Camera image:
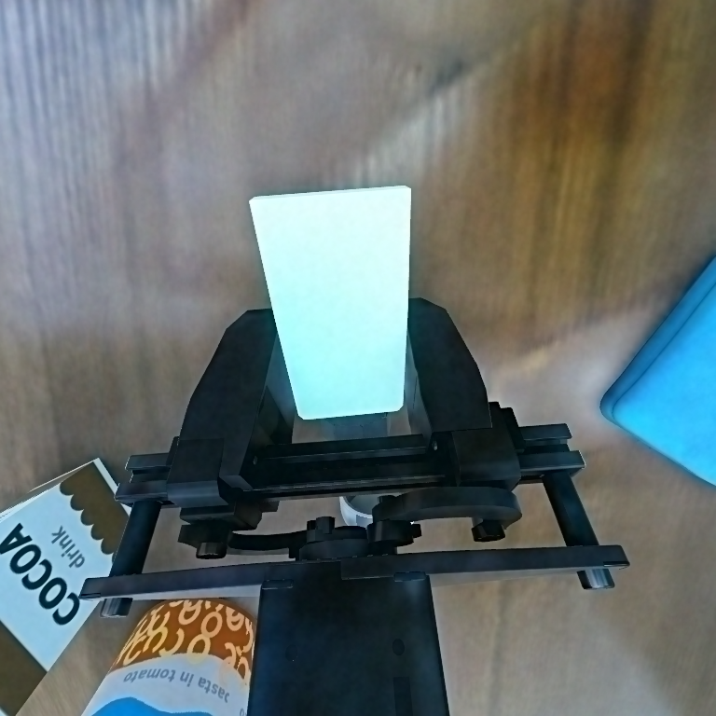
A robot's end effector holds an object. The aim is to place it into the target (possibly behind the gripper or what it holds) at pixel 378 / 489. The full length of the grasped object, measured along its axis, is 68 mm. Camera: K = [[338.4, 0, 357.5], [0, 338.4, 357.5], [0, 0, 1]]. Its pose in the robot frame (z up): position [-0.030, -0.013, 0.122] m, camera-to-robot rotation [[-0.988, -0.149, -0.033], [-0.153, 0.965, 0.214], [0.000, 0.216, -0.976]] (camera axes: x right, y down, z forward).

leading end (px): [357, 430]
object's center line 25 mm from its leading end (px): [350, 356]
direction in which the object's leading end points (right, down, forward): [0.08, 0.96, 0.28]
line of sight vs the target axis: 53 degrees
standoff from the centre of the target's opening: 25.1 mm
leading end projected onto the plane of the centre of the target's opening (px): [362, 496]
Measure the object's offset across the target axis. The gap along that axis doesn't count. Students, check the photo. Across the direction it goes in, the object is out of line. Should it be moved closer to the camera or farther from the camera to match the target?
Farther
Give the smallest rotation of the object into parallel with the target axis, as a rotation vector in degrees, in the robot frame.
[0, 0, 0]
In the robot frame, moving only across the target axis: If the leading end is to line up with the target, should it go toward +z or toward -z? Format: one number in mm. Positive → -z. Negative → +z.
+3.3
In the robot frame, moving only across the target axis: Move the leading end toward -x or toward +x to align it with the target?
-x
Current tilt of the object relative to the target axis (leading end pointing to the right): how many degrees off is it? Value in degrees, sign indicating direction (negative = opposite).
0
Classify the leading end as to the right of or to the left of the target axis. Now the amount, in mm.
5.7 mm left
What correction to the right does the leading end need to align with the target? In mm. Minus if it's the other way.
+5.7
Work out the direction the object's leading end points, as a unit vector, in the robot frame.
[-0.23, 0.97, -0.07]
